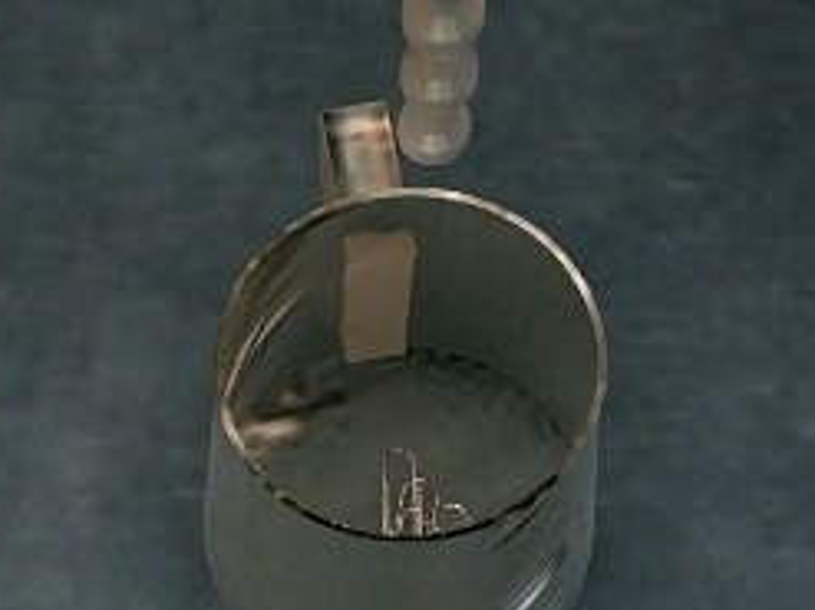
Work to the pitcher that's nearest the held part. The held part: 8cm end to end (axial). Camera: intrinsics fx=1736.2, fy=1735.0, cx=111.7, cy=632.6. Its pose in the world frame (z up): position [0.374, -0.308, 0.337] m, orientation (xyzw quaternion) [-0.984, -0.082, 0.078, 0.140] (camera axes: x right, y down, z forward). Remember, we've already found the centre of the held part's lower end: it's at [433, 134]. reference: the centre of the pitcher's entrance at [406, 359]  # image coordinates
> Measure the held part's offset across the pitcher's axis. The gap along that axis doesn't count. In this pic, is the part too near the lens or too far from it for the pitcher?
Too far

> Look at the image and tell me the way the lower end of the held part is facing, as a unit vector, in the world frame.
[-0.01, 0.11, -0.99]

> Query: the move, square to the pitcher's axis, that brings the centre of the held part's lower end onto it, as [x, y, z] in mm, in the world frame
[0.3, -25.0, 0.0]

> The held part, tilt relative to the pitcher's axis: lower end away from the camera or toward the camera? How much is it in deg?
6 deg away

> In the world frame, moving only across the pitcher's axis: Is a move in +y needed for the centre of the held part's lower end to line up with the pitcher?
No
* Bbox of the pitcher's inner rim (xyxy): [220, 195, 595, 535]
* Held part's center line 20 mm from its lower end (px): [439, 69]
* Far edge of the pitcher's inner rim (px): [419, 194]
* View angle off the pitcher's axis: 26 deg
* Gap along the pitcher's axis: 27 mm
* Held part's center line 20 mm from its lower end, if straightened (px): [439, 55]
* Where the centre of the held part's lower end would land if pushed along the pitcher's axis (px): [425, 224]
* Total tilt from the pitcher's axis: 6 deg
